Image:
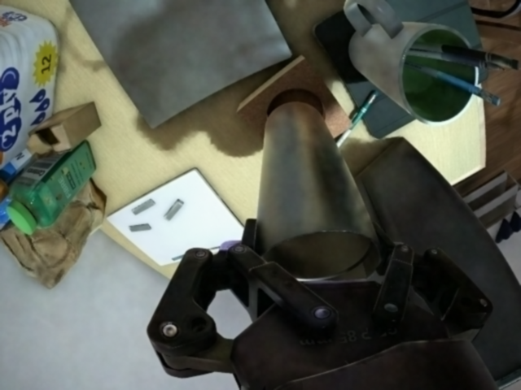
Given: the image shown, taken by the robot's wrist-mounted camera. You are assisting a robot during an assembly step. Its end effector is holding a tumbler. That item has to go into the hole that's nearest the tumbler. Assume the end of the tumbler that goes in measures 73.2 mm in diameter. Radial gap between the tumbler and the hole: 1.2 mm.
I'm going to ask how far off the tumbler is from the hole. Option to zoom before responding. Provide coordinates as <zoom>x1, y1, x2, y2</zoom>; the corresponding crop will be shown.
<zoom>140, 30, 410, 300</zoom>
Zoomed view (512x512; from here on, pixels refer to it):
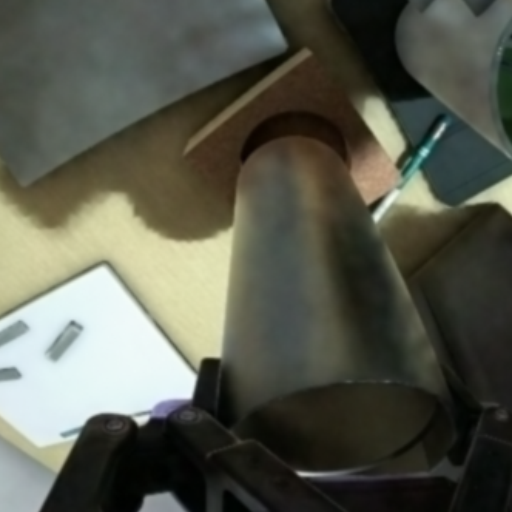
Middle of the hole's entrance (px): (296, 164)
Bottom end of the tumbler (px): (293, 188)
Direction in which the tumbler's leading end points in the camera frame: [0.04, -0.66, 0.75]
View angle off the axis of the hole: 22 degrees
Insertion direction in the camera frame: [0.05, -0.64, 0.76]
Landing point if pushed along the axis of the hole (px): (291, 175)
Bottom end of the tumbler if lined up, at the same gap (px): (299, 176)
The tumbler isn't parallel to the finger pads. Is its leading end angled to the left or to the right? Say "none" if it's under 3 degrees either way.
none
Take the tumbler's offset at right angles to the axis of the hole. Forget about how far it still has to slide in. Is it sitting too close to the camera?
No
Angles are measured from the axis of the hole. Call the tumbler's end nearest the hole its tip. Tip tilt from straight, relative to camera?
2° toward the camera.
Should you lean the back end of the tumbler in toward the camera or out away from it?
toward
